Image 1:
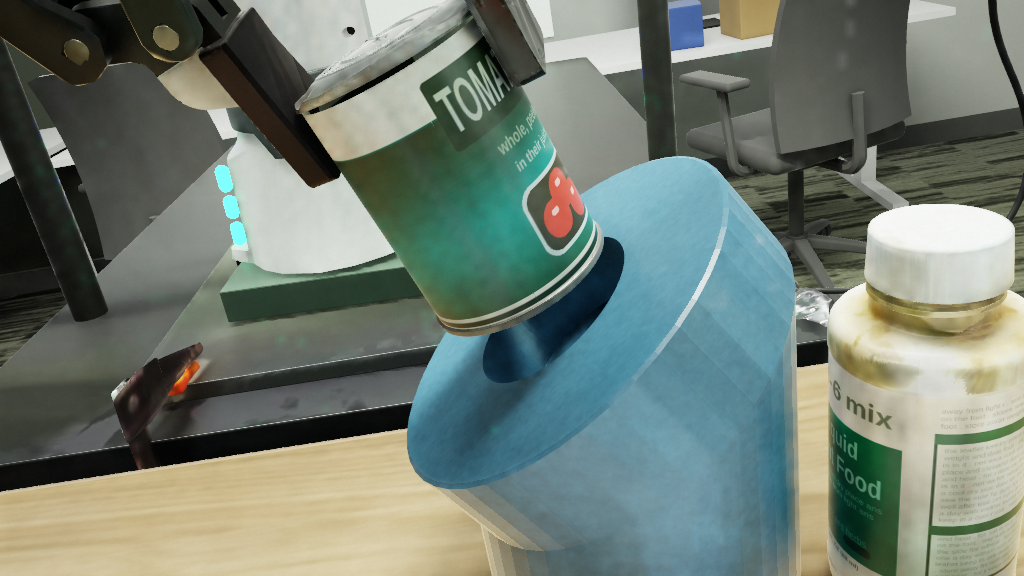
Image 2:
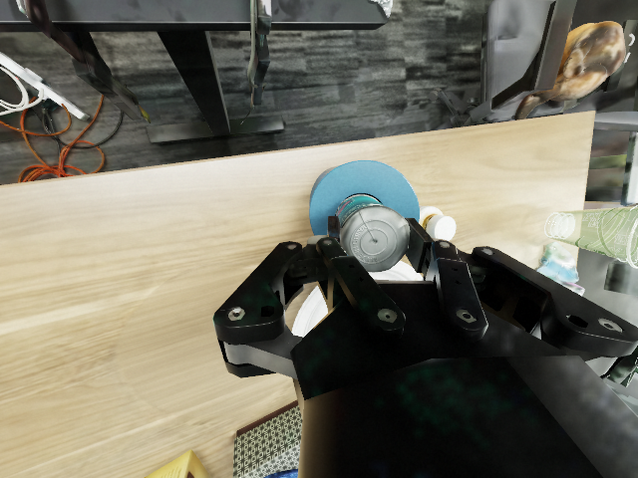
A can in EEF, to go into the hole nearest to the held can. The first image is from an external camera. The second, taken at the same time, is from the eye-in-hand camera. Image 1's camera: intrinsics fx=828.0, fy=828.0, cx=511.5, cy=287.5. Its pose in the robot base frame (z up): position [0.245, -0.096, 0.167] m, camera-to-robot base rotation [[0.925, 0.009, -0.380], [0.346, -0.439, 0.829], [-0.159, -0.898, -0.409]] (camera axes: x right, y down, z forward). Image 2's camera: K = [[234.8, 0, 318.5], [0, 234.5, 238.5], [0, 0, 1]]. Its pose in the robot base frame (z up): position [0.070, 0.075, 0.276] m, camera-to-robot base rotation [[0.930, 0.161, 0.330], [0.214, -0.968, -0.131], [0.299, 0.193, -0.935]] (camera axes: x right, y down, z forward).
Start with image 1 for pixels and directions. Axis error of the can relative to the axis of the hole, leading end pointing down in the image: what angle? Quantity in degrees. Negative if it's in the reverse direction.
+14
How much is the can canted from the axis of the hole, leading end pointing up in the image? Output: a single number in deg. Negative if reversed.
-14
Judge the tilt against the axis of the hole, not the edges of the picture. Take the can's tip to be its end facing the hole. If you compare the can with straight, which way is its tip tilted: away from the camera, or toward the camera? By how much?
Away from the camera, 4 degrees
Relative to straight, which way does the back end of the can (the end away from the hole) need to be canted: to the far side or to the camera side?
Far side
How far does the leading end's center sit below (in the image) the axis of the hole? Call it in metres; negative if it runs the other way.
-0.0003
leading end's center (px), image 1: (519, 276)
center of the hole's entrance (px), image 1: (550, 307)
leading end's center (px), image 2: (359, 219)
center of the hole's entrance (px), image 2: (360, 217)
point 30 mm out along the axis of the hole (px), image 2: (357, 226)
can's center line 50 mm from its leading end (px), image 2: (370, 235)
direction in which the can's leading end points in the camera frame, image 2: [0.02, -0.30, 0.95]
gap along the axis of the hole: 0.0112 m
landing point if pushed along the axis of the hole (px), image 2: (361, 216)
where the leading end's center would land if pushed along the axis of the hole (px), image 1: (550, 305)
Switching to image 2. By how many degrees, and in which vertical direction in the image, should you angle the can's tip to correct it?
2° up
